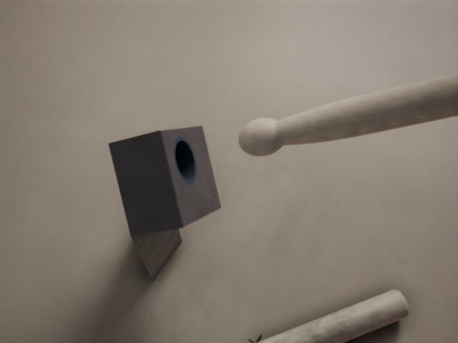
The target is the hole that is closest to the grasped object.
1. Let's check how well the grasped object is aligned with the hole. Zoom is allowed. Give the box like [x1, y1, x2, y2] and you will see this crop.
[130, 30, 340, 240]
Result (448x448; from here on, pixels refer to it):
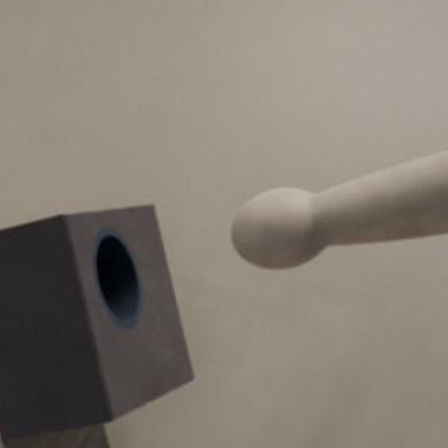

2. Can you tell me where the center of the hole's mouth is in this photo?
(118,278)

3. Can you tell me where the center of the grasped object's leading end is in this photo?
(233,239)

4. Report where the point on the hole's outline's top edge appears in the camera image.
(108,235)

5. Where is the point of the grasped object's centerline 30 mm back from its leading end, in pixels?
(386,206)

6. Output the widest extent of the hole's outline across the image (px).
88 px

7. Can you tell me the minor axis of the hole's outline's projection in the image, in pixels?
38 px

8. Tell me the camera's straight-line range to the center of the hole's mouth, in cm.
23.1 cm

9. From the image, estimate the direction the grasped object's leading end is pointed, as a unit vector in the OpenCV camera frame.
[-0.92, 0.18, 0.35]

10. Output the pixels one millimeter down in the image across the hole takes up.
5.2

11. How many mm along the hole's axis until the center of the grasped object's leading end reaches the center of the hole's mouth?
23.0 mm

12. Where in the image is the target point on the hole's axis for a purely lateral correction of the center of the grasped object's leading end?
(227,253)

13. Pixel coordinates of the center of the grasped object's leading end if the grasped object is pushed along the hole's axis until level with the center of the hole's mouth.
(125,264)

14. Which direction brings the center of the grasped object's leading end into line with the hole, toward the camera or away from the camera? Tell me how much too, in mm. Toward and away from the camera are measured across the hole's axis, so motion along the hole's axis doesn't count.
Toward, 4.7 mm

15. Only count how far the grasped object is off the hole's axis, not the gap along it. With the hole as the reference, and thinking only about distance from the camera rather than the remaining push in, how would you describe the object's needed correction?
Closer to the camera

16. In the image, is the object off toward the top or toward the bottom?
Top

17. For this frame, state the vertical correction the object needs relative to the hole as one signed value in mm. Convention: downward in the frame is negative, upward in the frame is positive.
-2.3 mm

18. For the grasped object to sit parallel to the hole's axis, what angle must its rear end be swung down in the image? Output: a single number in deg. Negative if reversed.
-1

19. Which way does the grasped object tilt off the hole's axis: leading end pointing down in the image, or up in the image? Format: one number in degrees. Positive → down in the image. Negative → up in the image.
-1

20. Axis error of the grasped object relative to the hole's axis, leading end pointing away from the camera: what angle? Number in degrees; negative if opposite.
-1
